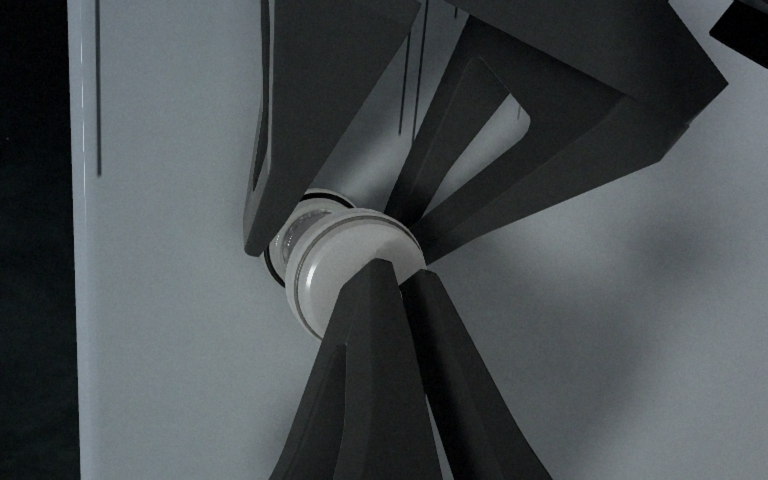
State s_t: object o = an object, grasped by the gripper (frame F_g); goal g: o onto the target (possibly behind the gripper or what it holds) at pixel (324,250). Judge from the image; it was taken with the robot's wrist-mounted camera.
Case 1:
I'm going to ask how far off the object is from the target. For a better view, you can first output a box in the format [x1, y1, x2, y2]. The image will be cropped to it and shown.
[230, 160, 470, 400]
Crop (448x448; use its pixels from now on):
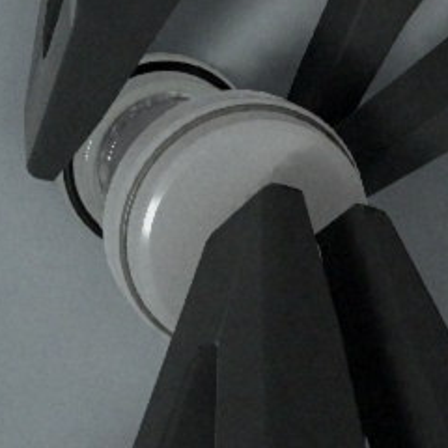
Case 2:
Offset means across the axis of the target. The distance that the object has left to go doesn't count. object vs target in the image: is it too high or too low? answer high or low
high
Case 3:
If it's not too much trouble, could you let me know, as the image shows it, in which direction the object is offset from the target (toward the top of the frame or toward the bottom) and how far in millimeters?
Toward the top of the frame, 1.3 mm
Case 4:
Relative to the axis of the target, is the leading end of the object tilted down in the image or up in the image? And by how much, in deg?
Down, 1 degree
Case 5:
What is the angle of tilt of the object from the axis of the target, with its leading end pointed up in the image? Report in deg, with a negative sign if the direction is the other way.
-1
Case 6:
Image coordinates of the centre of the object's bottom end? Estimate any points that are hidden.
[230, 216]
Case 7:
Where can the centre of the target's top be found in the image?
[176, 169]
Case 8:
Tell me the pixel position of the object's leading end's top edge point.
[227, 88]
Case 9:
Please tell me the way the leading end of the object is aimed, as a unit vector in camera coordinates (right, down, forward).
[-0.36, -0.22, 0.91]
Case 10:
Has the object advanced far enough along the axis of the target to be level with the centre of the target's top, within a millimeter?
No
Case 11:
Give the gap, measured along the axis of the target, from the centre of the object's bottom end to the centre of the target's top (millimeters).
25.9 mm
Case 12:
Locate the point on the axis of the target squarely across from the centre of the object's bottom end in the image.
[241, 225]
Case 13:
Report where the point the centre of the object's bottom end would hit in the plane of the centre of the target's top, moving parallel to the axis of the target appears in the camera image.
[165, 160]
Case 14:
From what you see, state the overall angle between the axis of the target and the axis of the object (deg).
2 degrees
